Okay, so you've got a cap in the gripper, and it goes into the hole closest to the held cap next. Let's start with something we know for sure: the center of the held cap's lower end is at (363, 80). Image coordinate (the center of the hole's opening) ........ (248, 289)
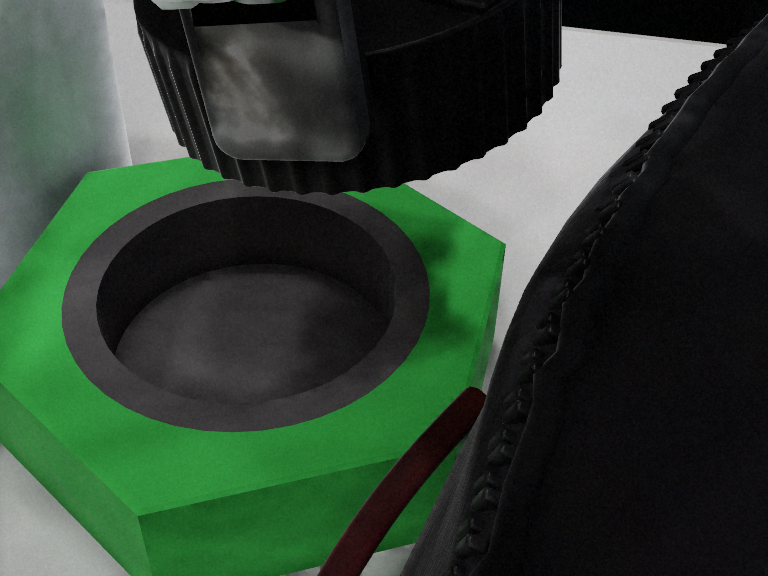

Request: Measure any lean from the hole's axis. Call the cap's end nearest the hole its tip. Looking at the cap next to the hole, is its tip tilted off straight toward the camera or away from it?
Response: Its tip is tilted off toward the camera.
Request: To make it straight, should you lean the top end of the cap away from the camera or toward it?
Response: toward
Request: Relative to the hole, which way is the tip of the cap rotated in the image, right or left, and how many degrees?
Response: Right, 8 degrees
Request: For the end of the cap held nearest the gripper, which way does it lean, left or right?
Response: left
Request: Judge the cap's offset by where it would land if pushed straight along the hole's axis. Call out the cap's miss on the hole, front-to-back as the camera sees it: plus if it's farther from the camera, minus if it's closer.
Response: -24.2 mm
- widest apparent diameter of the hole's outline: 300 px
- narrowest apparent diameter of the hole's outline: 204 px
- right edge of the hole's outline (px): (396, 282)
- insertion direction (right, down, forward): [-0.02, 0.73, 0.69]
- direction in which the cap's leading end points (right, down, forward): [0.13, 0.75, 0.65]
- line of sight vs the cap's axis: 61°
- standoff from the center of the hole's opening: 71.6 mm
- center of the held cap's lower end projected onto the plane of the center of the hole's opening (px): (362, 359)
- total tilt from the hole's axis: 9°
